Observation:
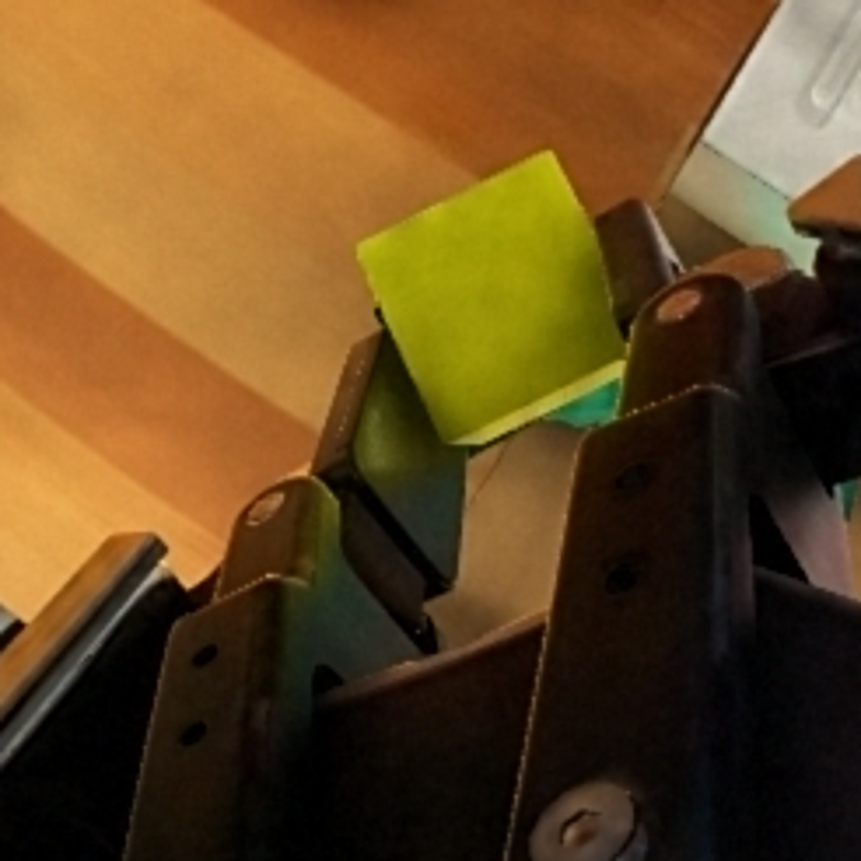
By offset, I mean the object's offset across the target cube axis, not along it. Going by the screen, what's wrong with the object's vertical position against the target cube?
It's high

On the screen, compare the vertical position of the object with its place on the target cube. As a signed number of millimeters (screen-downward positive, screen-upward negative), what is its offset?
-4.2 mm

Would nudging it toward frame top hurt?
Yes

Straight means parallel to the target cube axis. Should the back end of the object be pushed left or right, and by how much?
Right, 7°

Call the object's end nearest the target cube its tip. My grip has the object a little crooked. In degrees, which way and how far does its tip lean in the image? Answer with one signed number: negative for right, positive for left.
-7°

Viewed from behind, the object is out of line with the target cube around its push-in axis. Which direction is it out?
Clockwise

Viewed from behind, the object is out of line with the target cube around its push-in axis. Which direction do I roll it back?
Counterclockwise

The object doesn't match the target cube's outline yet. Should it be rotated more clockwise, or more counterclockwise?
It should be rotated more counterclockwise.

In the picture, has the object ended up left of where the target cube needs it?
No

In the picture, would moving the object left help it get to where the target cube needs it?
Yes

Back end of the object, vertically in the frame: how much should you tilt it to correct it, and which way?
12°, down

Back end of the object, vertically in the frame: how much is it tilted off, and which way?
12°, up

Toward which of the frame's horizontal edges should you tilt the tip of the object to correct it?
Toward the top edge
